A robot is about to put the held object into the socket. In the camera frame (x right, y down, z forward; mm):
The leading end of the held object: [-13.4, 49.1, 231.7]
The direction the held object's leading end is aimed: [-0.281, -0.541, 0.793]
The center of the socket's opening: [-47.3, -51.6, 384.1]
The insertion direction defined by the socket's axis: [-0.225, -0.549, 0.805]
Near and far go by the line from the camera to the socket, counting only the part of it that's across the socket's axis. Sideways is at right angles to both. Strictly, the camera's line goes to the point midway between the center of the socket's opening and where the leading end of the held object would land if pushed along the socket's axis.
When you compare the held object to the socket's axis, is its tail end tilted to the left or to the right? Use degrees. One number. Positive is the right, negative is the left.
+3
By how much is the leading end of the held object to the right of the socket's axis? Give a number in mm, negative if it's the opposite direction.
-7.5
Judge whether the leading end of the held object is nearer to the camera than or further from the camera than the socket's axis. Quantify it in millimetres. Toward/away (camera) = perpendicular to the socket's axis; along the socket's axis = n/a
3.9 mm nearer
